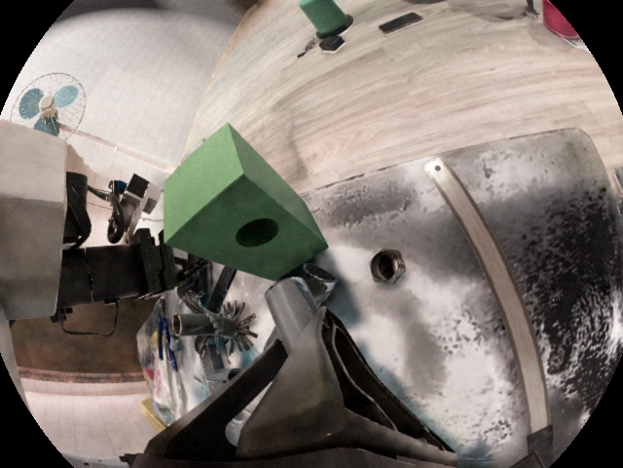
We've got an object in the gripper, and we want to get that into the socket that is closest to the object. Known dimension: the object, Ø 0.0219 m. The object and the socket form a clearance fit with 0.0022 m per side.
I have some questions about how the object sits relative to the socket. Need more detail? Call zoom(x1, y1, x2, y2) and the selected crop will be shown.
zoom(210, 180, 380, 350)
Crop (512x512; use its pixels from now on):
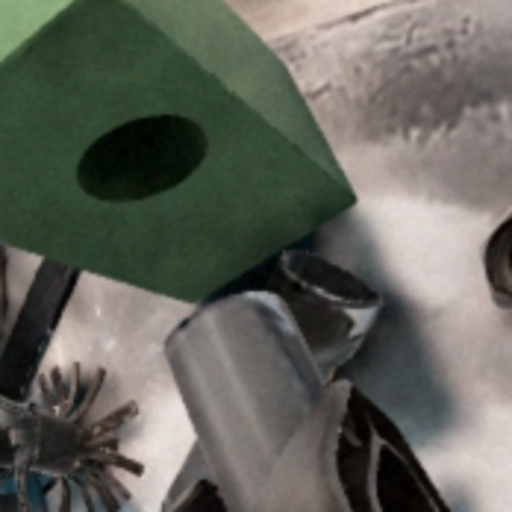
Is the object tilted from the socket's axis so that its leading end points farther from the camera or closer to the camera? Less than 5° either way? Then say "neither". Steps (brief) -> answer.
If it were straight, the object would be seen about 71° from end-on
It's seen about 63° from end-on
Its back end leans 71 - 63 = 8° closer to the camera, so its leading end points farther from the camera
Answer: farther
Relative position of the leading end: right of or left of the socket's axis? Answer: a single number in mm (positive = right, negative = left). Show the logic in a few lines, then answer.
Leading end at [223, 325], socket at [143, 161]
Gap along the axis ≈ 36.1 mm
Pushed straight in, it lands at [159, 157]
Its miss has a component of 15.9 px right
Scale that way ≈ 5.21 px/mm
Offset = 15.9 / 5.21 = 3.1 mm
Answer: 3.1
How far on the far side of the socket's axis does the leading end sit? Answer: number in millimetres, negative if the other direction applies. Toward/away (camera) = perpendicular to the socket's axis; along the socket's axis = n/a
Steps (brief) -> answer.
Leading end at [223, 325], socket at [143, 161]
Gap along the axis ≈ 36.1 mm
Pushed straight in, it lands at [159, 157]
Its miss has a component of 2.0 px farther from the camera
Scale that way ≈ 2.95 px/mm
Offset = 2.0 / 2.95 = 0.7 mm
Answer: 0.7
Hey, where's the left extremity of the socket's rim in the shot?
[79, 185]
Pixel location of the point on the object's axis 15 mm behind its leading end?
[258, 403]
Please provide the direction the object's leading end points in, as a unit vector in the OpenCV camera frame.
[-0.41, -0.70, 0.58]
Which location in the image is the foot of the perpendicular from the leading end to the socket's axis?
[206, 331]
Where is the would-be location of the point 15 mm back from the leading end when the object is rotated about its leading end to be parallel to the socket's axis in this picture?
[257, 406]
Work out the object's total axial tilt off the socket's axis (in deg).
8
